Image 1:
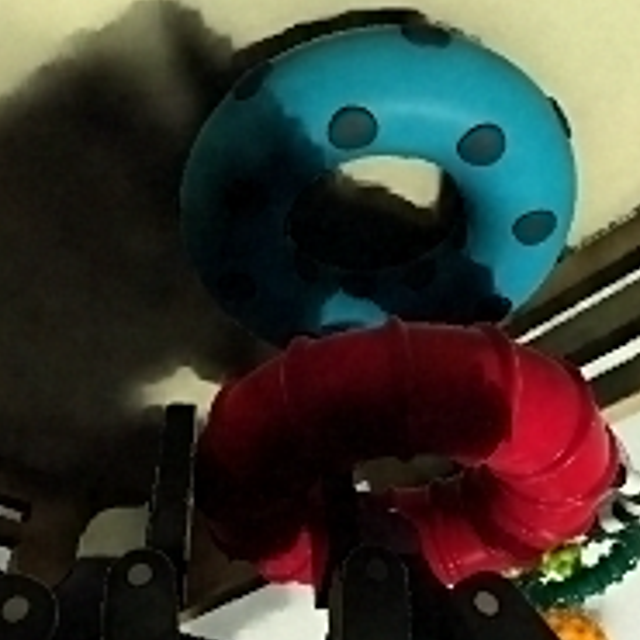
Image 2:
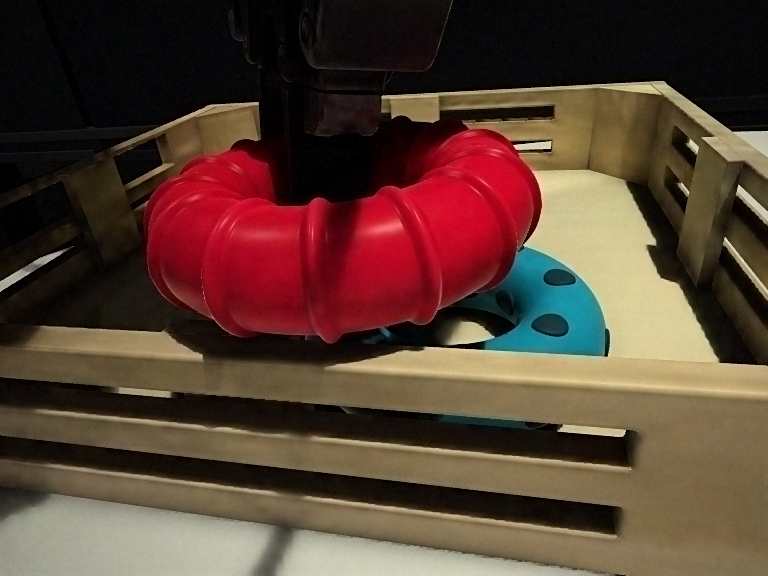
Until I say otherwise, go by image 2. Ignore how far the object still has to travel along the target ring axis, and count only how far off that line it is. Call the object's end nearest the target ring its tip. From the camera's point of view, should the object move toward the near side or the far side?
Toward the far side.
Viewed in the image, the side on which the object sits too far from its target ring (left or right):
Left
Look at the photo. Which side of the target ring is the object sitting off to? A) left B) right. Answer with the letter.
A
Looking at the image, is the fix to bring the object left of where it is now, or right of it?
The fix is to bring it right.
